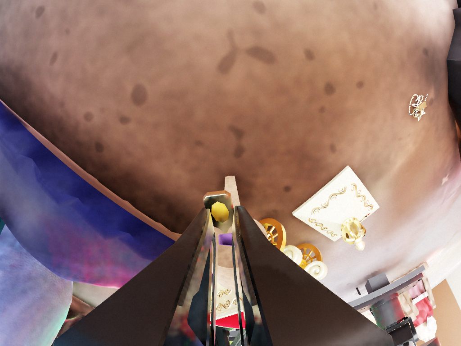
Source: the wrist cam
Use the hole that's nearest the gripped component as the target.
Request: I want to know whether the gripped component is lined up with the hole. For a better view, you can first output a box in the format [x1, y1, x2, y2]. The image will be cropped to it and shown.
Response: [170, 180, 300, 310]
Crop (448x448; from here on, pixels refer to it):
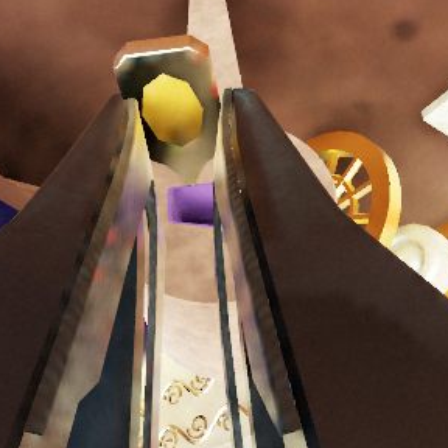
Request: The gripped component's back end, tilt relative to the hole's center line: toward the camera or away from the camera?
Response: Away
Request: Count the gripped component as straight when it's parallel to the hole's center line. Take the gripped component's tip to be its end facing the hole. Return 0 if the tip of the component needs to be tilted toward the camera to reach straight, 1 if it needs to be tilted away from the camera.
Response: 1
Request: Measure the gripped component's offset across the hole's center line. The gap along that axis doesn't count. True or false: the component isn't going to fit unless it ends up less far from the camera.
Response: False
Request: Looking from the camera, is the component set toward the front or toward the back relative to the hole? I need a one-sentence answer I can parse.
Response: It is set toward the front.
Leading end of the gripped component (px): [193, 180]
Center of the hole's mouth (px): [220, 203]
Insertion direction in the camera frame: [0.13, 0.81, 0.58]
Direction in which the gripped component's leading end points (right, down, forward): [0.16, 0.84, 0.51]
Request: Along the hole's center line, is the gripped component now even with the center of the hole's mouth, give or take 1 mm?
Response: No
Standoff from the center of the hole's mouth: 23.4 mm
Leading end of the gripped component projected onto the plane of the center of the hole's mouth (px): [214, 264]
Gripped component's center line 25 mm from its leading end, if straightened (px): [162, 52]
